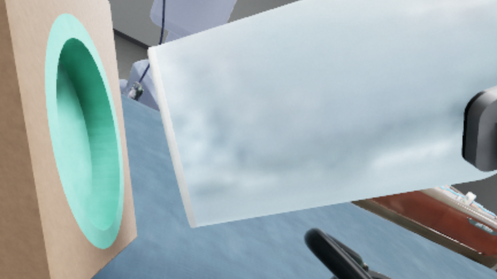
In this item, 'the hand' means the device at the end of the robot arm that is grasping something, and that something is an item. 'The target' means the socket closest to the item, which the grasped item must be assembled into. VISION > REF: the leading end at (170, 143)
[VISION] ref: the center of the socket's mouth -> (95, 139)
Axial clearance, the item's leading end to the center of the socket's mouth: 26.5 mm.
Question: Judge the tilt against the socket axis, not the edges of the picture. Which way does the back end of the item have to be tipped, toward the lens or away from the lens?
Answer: Toward the lens

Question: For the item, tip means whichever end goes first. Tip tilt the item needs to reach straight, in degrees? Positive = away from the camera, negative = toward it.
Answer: +4°

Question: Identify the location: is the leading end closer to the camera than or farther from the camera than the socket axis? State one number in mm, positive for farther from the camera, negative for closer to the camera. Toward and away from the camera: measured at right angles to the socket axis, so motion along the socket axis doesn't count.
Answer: +1.4

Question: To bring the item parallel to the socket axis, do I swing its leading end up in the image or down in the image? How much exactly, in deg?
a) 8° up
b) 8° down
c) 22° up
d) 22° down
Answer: a
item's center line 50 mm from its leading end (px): (306, 111)
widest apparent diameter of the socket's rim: 194 px
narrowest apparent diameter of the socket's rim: 55 px
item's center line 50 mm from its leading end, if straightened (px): (311, 130)
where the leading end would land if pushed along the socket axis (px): (98, 150)
